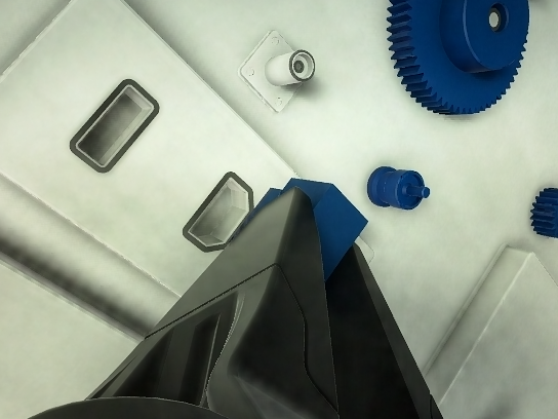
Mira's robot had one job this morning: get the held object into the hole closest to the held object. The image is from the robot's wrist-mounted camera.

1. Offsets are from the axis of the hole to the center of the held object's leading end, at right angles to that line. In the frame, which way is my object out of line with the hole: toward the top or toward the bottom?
top
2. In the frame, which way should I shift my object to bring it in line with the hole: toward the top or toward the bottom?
bottom
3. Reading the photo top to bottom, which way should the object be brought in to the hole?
Toward the bottom
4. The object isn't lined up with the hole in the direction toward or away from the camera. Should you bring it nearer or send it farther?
Farther
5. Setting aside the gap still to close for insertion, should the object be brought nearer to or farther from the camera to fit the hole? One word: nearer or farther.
farther
